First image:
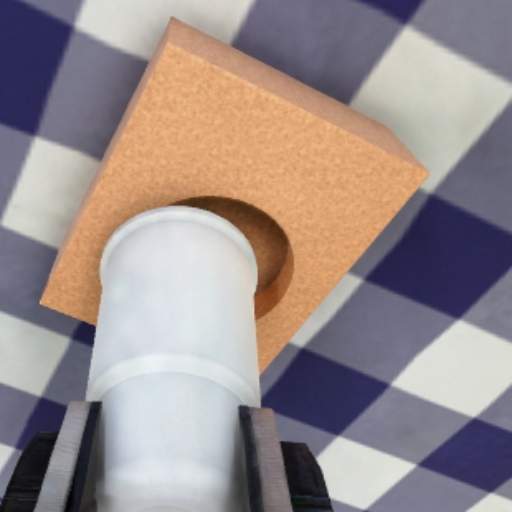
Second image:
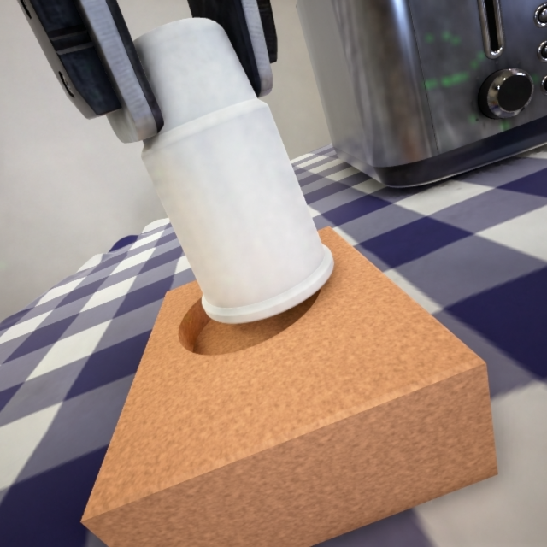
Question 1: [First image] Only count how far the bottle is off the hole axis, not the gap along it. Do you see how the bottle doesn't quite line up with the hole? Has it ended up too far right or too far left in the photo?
It's ended up too far left.
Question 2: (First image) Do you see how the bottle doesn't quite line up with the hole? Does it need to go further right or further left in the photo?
It needs to go further right.
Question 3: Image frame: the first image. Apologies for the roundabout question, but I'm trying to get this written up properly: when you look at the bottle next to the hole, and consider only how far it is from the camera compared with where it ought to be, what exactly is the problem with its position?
It's too close to the camera
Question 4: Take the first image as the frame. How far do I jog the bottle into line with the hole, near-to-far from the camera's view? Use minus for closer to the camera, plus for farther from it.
+1.0 mm
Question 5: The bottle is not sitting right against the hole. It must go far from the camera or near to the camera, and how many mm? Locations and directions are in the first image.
Far from the camera, by 1.0 mm.
